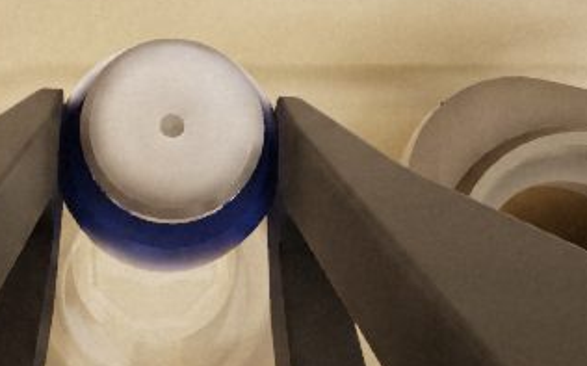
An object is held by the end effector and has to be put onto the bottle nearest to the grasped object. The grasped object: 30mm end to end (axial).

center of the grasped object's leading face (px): (165, 167)
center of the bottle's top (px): (153, 254)
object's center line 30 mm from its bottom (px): (172, 125)
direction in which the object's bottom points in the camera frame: [0.02, 0.18, 0.98]
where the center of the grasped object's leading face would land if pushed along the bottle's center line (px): (164, 179)
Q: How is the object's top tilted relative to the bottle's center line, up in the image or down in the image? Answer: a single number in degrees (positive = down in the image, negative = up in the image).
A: 0
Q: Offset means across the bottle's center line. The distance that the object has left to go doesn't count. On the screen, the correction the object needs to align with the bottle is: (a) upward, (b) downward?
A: (b) downward
